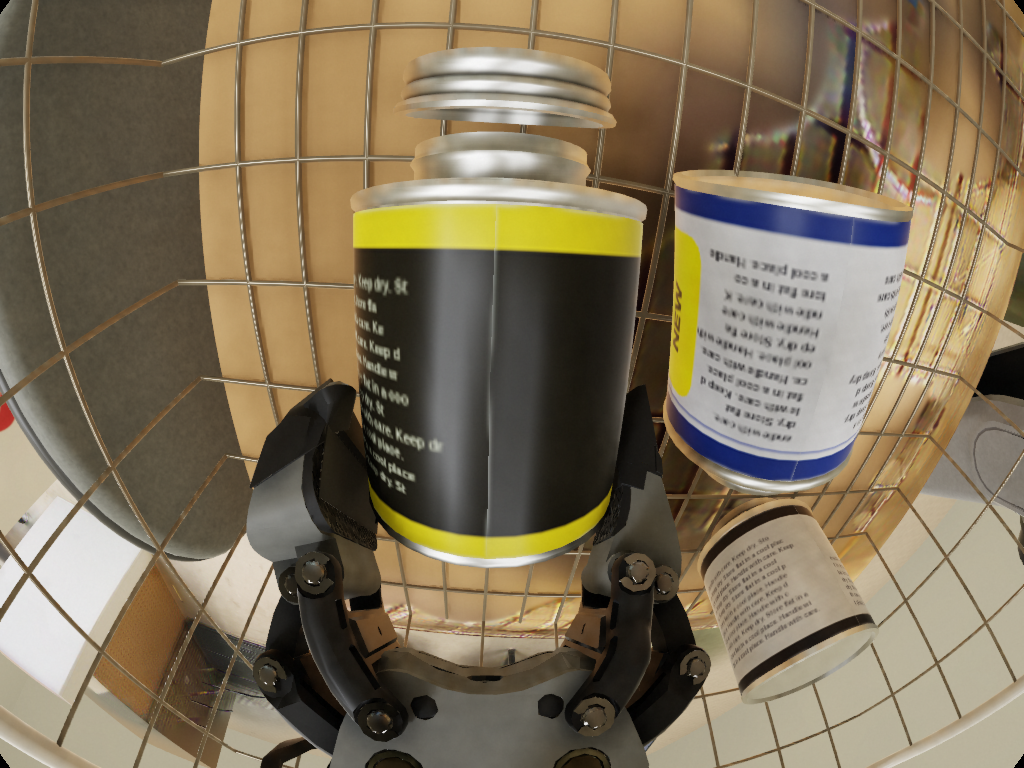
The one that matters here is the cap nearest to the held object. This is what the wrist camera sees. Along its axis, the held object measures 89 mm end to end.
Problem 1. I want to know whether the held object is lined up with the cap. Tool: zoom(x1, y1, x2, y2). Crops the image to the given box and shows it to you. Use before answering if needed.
zoom(120, 90, 750, 720)
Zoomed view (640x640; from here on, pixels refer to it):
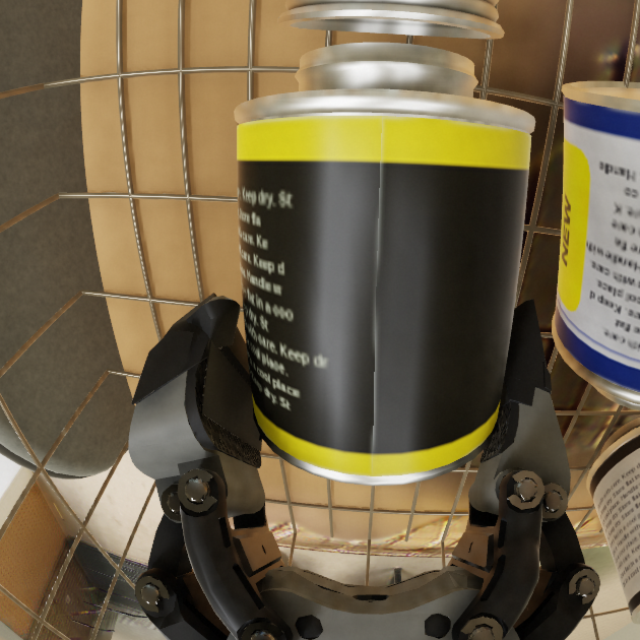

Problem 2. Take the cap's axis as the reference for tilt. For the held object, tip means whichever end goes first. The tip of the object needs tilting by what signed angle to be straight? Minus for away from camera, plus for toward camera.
+12°

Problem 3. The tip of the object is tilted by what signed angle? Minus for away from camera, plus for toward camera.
-12°

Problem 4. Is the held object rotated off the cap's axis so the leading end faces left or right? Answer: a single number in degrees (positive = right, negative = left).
-1

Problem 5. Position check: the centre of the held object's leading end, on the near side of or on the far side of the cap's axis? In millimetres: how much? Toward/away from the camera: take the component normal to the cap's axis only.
Hard to tell from this view: probably between 1.0 mm to the far side and 15.0 mm to the far side. I'd look again from closer, or from another side.

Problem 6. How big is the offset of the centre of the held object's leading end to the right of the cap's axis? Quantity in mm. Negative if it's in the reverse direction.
-0.3
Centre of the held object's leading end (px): (387, 62)
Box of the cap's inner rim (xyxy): [289, 18, 491, 38]
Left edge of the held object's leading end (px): (301, 62)
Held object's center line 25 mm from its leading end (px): (382, 167)
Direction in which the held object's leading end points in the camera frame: [0.04, -0.95, -0.32]
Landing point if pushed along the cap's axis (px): (389, 29)
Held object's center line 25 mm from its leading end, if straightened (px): (381, 164)
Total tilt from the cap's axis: 12 degrees
